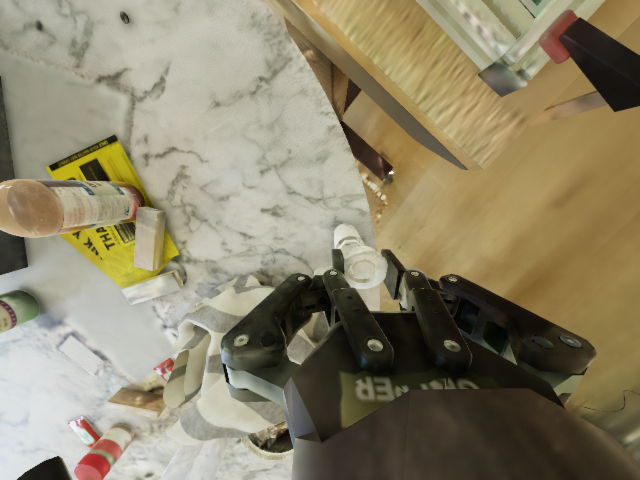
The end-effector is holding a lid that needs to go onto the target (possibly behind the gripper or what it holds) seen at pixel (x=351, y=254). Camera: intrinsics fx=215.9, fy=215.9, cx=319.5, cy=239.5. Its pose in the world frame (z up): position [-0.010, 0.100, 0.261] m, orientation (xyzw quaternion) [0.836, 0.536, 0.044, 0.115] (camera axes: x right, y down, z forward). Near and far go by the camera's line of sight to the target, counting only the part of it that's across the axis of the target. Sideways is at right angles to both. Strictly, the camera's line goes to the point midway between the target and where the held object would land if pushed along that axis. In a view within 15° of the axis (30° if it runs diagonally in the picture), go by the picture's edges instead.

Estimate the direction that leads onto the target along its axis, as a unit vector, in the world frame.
[0.00, 0.00, -1.00]
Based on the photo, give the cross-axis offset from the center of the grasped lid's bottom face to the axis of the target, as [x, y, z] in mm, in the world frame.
[-0.8, -5.5, 0.0]
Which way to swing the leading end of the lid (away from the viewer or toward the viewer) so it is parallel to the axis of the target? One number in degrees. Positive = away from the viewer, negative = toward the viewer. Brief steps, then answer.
Leading end at (361, 261)
10 mm back along its center line: (363, 269)
If it were straight, that would be at (363, 265)
The difference has a component of 4.1 px away from the viewer
At about 1.3 px/mm, that's 4.1 / 1.3 = 3.2 mm
Its back end leans asin(3.2 / 10) = 19° that way, so its leading end points toward the viewer
=> 19
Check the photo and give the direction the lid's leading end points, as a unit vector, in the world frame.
[-0.31, 0.10, -0.95]
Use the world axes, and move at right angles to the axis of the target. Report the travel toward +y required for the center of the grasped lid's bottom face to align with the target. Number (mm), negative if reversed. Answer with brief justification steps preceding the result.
Move to the right ≈ -5.6 mm, along [0.08, 1.00, 0.00]
Move away from the viewer ≈ -0.4 mm, along [1.00, -0.08, 0.00]
y: -5.6 × 1.0 + -0.4 × -0.08 = -5.6 mm
=> -5.6
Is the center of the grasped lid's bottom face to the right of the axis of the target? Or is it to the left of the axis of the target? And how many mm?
Right, 5.6 mm
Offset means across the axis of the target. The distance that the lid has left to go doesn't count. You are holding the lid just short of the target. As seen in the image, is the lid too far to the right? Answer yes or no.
Yes
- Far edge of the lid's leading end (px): (366, 274)
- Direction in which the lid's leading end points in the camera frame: [0.01, -0.54, 0.84]
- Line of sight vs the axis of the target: 18°
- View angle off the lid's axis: 39°
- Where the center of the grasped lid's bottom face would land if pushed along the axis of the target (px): (357, 252)
